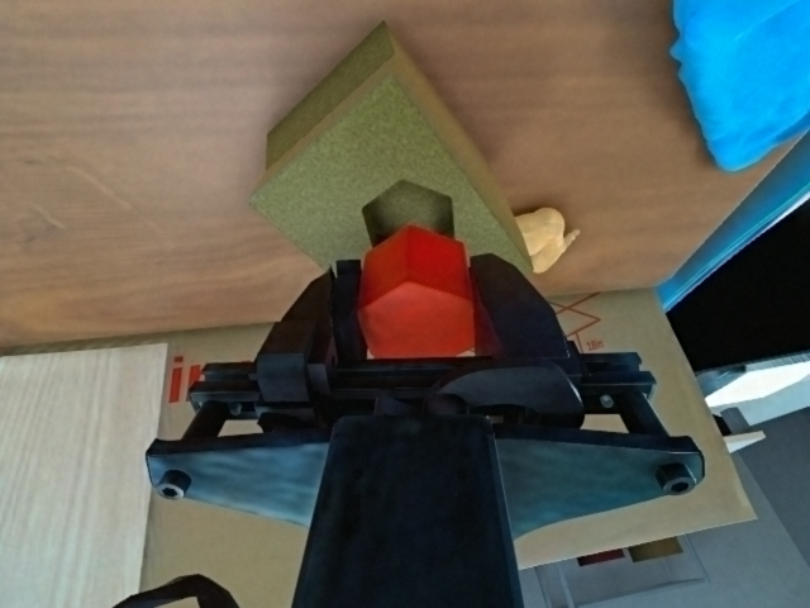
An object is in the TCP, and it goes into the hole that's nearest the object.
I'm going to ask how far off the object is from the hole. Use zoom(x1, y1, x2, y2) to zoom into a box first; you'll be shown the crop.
zoom(290, 90, 540, 340)
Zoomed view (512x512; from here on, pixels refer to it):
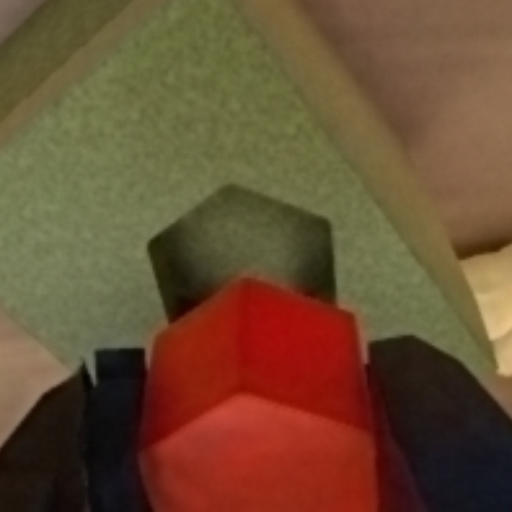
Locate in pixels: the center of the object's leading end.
(261, 371)
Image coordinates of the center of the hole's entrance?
(244, 277)
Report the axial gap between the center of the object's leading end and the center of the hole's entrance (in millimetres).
24.4 mm
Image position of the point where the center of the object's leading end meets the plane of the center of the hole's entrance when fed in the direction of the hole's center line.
(261, 287)
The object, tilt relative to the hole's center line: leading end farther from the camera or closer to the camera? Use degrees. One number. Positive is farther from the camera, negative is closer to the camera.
-1
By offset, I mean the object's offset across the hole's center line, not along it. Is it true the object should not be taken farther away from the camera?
Yes
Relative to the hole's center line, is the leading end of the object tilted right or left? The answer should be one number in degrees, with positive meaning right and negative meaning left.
0
